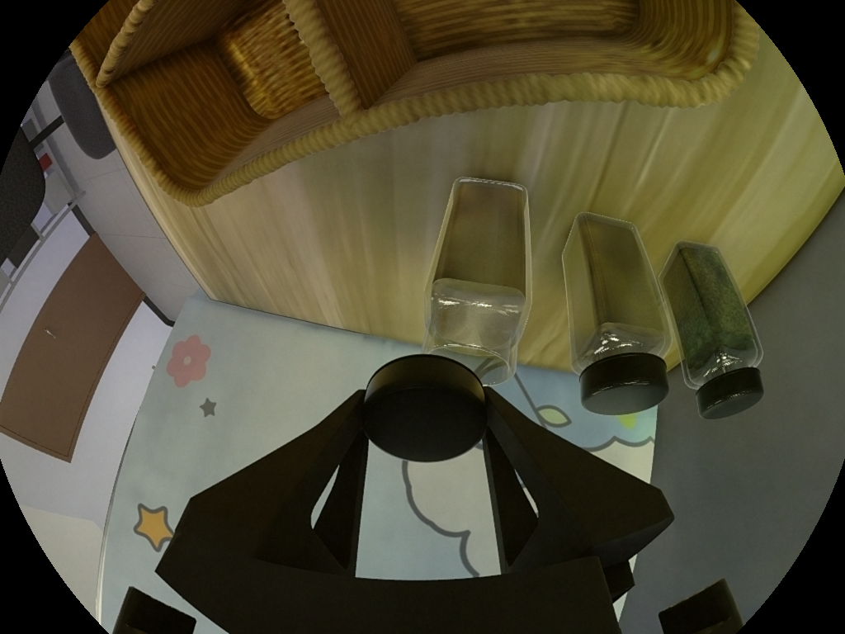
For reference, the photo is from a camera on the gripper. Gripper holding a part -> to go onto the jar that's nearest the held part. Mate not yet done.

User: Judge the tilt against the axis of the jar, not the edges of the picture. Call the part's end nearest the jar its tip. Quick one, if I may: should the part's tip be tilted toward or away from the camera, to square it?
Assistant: Toward
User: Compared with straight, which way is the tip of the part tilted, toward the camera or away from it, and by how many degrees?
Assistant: Away from the camera, 28°
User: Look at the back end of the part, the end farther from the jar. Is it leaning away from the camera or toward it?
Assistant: Toward it
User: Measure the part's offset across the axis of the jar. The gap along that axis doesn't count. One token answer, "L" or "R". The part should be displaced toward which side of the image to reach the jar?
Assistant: R
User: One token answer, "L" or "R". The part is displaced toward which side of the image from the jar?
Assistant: L
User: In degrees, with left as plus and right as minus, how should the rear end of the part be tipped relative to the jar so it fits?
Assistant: +8°
